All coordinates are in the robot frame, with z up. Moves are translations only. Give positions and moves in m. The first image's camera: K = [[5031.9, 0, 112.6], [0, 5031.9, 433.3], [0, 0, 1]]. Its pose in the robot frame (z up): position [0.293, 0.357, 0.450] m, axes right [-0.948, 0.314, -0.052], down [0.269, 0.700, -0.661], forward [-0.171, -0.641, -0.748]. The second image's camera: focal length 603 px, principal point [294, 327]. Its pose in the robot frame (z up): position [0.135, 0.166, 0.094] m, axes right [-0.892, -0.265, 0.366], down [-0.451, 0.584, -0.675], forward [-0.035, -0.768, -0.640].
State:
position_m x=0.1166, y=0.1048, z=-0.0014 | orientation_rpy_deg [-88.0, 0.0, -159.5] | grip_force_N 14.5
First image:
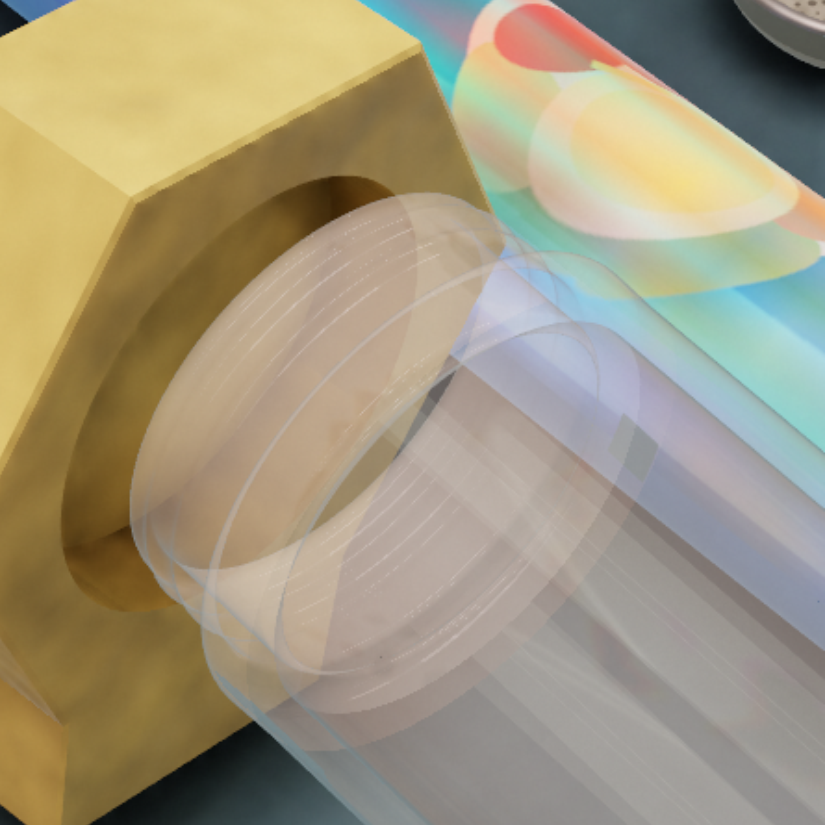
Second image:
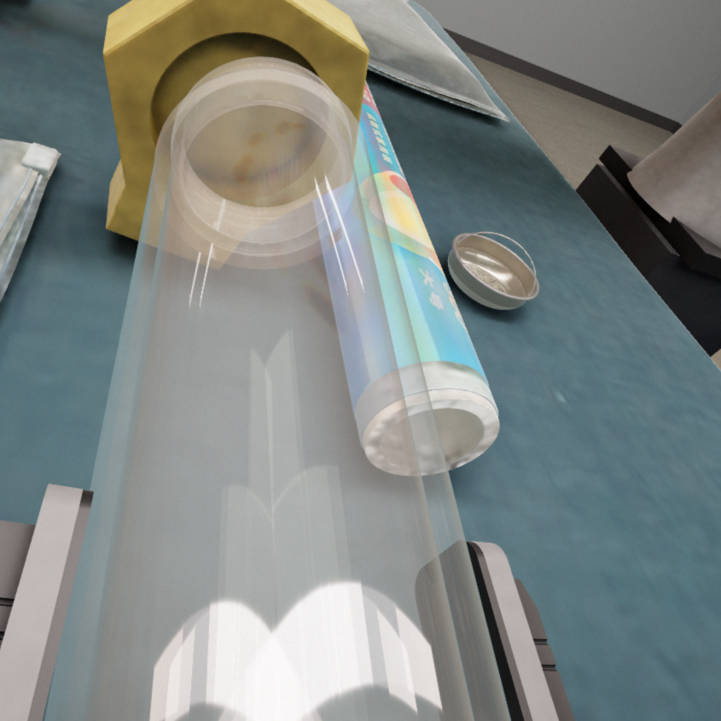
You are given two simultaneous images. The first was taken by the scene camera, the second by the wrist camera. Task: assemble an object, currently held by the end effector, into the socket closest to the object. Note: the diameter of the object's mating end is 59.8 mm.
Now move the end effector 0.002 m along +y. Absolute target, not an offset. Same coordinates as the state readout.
x=0.1166, y=0.1068, z=-0.0014
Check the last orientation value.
[-88.0, 0.0, -159.5]
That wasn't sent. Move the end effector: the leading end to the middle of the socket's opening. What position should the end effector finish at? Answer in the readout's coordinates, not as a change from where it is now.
x=0.1253, y=0.1044, z=0.0002
